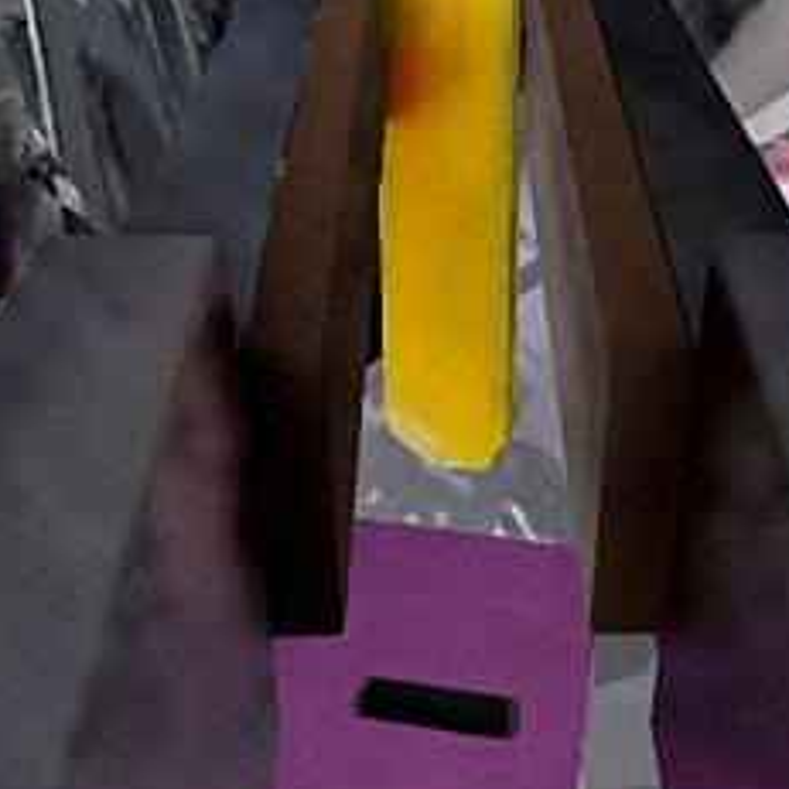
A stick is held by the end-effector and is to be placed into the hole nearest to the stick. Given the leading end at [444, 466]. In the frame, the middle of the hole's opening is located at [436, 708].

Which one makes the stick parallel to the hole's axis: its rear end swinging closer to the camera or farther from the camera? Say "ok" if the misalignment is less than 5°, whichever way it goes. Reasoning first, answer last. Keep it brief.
If it were straight, the stick would be seen about 45° from end-on
It's seen about 46° from end-on
Its rear end leans 46 - 45 = 1° farther from the camera, so its leading end points closer to the camera
So: ok
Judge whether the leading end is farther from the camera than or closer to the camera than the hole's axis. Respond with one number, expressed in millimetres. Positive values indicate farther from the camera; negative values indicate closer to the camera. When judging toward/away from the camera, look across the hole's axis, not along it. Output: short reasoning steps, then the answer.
Leading end at [444, 466], hole at [436, 708]
Gap along the axis ≈ 28.6 mm
Pushed straight in, it lands at [452, 673]
Its miss has a component of 33.6 px farther from the camera
Scale that way ≈ 8.99 px/mm
Offset = 33.6 / 8.99 = 3.7 mm
So: 3.7
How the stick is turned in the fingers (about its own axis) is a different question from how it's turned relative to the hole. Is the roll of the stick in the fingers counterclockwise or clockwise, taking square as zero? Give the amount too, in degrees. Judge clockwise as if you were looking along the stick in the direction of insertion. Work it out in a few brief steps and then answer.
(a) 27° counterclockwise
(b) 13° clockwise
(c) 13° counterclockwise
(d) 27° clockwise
Across its leading end, its midline runs from [405, 453] to [485, 480]
Square in the fingers, that would run from [400, 467] to [489, 466]
So it's rolled about 27° clockwise
So: d
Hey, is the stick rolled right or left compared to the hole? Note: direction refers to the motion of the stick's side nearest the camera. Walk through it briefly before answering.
Across its leading end, its midline runs from [405, 453] to [485, 480]
Matched to the hole, that would run from [401, 461] to [489, 472]
So it's rolled about 15° left
So: left
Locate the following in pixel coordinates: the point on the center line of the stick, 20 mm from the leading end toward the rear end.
[442, 278]
